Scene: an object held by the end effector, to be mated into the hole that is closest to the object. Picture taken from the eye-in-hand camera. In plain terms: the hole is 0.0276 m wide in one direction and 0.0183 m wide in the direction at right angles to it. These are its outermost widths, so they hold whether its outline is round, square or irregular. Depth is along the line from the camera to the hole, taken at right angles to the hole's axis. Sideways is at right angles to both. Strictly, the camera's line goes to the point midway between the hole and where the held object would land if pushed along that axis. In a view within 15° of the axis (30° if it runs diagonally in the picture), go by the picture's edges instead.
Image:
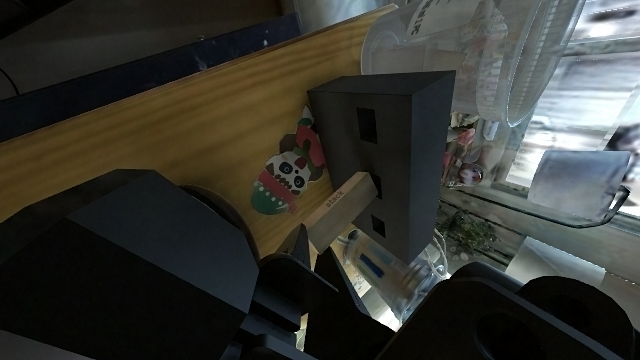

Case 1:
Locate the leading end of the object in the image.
[368, 182]
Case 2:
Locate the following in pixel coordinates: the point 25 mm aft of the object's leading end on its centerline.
[350, 199]
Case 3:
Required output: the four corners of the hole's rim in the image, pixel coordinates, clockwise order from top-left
[364, 170], [380, 176], [382, 200], [367, 192]
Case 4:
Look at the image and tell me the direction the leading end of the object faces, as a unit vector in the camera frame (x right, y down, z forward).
[0.70, -0.59, 0.40]
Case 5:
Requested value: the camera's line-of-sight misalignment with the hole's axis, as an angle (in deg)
57°
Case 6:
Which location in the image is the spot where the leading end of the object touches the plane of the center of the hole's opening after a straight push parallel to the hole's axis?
[373, 178]
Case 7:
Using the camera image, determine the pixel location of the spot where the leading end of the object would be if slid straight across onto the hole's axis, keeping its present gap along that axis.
[368, 189]
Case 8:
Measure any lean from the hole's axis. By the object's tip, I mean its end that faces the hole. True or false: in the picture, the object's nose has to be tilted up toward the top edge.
False
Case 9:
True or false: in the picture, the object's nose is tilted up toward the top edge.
True
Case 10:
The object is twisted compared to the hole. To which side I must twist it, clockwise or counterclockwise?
Clockwise
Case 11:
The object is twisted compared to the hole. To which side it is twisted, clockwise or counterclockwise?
Counterclockwise
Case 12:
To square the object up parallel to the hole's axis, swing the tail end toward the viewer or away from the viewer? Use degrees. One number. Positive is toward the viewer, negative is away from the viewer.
-1
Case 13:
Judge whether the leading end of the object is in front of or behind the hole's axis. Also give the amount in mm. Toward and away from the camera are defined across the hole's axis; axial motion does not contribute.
in front, 6 mm
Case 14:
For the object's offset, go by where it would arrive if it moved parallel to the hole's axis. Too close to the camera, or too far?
Too close.
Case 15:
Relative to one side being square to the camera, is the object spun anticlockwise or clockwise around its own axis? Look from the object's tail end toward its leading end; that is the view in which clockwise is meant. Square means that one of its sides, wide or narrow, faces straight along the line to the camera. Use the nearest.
clockwise
